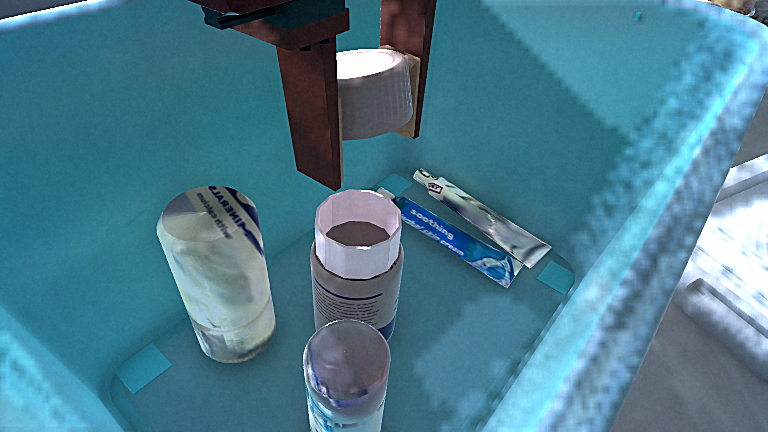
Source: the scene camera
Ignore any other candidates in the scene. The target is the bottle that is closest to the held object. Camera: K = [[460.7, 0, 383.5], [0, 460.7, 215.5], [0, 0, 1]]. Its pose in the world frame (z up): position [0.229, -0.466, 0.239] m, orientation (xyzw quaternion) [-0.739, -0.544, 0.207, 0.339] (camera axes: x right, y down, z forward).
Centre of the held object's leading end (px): (359, 118)
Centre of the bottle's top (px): (358, 217)
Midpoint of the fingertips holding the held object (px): (361, 150)
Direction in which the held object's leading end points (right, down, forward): [0.12, 0.83, 0.55]
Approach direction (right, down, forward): [-0.06, 0.73, 0.68]
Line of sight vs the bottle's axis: 46°
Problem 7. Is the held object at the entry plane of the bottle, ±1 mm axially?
No
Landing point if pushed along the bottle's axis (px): (357, 186)
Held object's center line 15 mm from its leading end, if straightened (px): (360, 86)
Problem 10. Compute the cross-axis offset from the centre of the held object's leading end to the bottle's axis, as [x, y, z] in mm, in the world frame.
[21.6, -5.9, 0.0]
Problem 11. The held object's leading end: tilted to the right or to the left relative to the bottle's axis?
Right
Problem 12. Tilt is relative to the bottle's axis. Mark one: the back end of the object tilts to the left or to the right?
left
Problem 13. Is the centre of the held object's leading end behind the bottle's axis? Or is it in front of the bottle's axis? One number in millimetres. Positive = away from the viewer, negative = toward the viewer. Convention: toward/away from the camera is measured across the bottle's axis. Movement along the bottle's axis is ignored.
+22.3
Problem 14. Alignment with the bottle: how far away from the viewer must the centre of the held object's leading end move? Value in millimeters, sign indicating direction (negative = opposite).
-22.3
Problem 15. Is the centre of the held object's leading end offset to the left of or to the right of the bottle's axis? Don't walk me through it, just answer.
Left
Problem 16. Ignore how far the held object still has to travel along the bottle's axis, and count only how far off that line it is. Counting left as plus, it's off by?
1.0 mm
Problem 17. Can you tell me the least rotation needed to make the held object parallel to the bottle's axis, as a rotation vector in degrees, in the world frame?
[-7, 13, 0]
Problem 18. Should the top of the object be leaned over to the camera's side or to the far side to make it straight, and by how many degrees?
To the camera's side, 10 degrees.
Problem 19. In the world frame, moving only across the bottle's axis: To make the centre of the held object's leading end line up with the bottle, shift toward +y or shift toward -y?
-y
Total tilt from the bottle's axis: 14°
